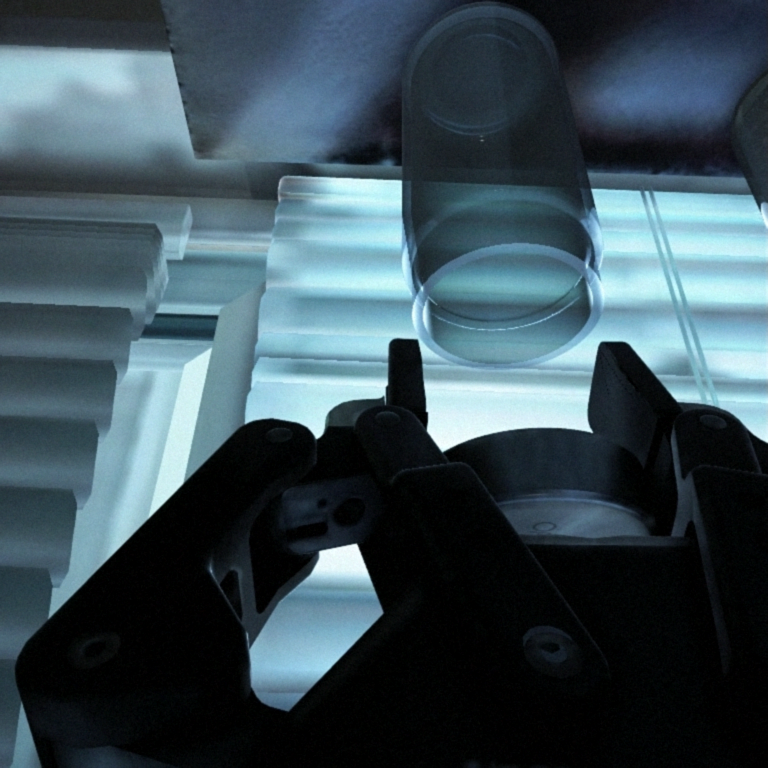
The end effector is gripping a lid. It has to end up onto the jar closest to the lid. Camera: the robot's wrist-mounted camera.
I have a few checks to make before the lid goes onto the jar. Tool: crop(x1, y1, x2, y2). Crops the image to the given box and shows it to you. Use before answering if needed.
crop(320, 180, 740, 600)
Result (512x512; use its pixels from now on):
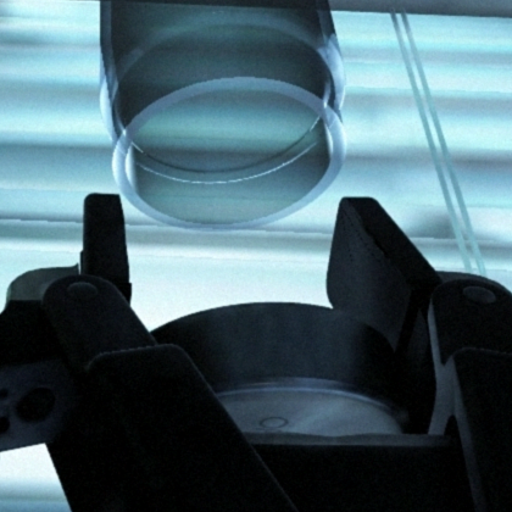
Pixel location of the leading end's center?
x=252, y=371
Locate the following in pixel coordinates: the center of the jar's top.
x=227, y=163
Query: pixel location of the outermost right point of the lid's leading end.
x=393, y=359
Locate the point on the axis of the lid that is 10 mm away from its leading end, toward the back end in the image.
x=258, y=428
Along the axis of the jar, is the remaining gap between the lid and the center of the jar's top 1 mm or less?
No
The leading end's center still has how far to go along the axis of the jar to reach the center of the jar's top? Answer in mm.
29 mm
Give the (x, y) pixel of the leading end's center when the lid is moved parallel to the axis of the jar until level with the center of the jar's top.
x=236, y=230
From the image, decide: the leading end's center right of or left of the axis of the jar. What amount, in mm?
0 mm
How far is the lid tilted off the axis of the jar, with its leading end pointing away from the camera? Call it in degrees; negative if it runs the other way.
-1
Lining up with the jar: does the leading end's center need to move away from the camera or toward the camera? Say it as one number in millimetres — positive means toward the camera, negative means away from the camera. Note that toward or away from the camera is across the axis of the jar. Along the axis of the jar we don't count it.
+19
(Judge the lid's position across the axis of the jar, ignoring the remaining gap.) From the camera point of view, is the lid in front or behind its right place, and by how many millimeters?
Behind, 19 mm
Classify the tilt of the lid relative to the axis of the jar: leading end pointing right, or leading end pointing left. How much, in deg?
0 degrees
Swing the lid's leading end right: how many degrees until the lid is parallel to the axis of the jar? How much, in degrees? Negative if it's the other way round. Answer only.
0
